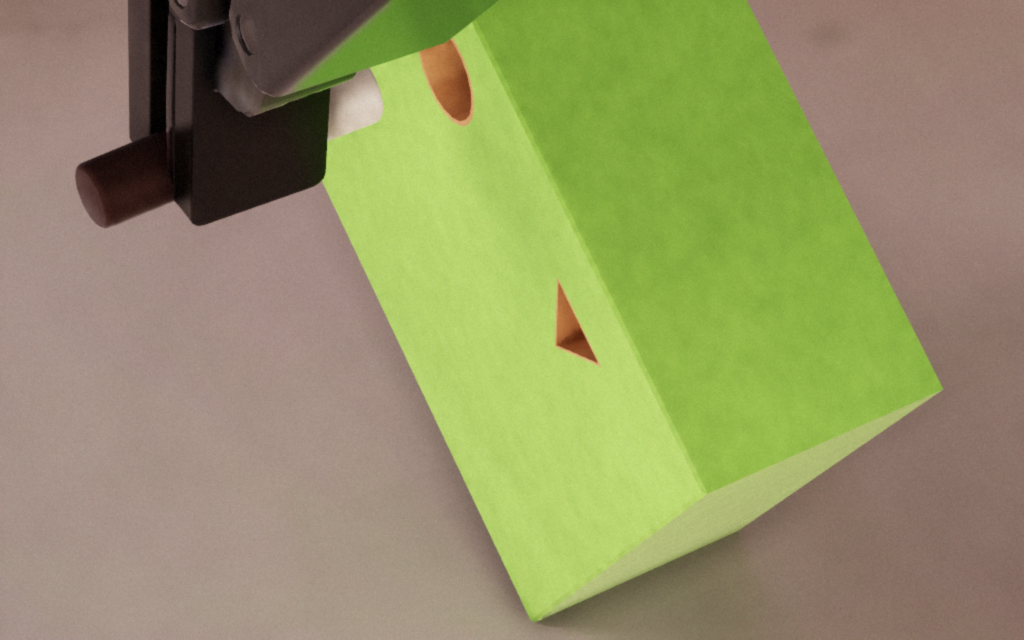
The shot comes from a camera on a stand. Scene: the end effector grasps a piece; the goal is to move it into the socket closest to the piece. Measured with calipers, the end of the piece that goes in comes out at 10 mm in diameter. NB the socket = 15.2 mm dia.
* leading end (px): (368,88)
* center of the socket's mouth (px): (445,71)
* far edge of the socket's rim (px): (427,78)
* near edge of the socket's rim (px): (463,65)
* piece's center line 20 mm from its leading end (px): (245,134)
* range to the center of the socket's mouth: 44.8 cm
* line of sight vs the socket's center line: 68°
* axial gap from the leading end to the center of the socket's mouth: 13.1 mm
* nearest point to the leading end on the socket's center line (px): (366,101)
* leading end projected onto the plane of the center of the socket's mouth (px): (447,59)
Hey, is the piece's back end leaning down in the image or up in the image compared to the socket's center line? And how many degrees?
0°
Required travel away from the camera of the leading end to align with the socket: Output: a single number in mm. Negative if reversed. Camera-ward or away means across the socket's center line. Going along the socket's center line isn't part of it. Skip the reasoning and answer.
2.5
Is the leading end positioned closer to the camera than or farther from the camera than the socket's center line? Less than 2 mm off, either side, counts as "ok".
closer
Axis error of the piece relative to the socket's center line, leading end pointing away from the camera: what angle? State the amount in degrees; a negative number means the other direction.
1
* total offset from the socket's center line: 2.9 mm
